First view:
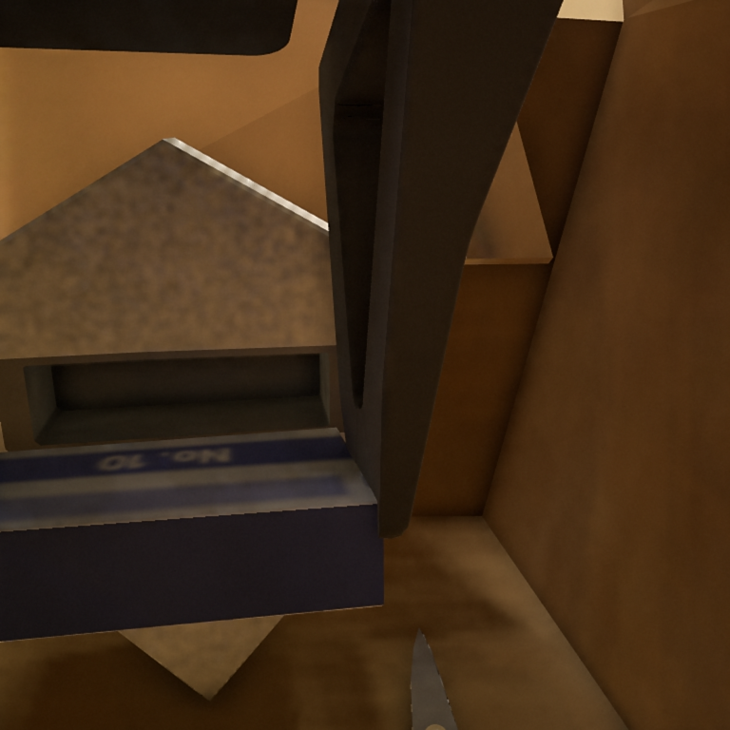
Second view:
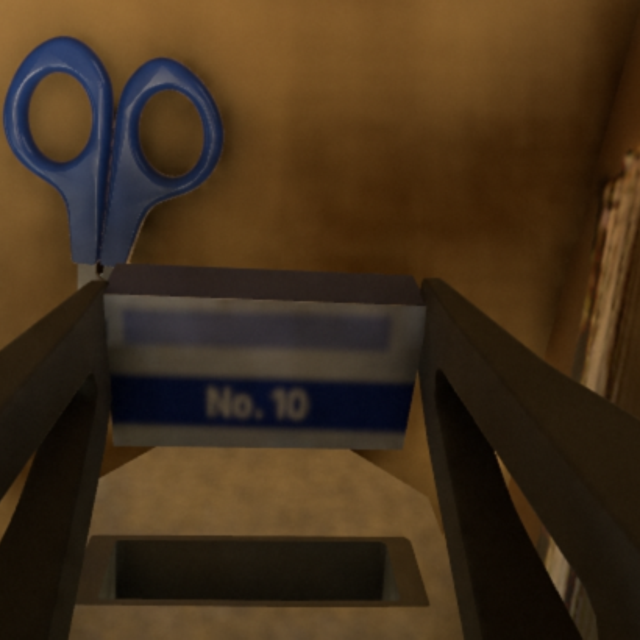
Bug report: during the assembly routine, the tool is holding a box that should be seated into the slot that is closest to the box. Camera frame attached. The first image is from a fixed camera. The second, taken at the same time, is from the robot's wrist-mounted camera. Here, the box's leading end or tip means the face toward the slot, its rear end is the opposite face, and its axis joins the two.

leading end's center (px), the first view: (169, 481)
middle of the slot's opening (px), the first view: (184, 397)
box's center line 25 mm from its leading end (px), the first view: (147, 568)
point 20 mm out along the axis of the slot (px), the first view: (174, 443)
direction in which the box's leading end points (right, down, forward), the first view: [-0.16, -0.23, 0.96]
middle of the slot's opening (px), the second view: (251, 569)
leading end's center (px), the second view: (260, 426)
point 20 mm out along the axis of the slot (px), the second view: (256, 469)
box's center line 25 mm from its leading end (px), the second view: (267, 296)
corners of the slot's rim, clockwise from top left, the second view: (114, 539), (385, 541), (400, 600), (96, 600)
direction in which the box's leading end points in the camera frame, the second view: [-0.06, 0.96, 0.27]
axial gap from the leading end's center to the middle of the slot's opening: 26 mm
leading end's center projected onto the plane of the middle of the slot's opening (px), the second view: (254, 556)
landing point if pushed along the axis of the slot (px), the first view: (182, 414)
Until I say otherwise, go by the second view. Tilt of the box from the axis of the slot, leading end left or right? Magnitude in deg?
0°
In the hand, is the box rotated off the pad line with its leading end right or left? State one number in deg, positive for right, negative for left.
-3
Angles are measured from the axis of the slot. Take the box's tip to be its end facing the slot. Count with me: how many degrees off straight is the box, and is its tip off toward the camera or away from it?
4 degrees, away from the camera.
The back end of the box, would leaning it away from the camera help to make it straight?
Yes
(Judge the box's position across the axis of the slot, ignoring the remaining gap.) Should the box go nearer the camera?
Yes
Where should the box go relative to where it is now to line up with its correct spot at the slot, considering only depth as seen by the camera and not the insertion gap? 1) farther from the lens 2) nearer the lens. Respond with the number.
2
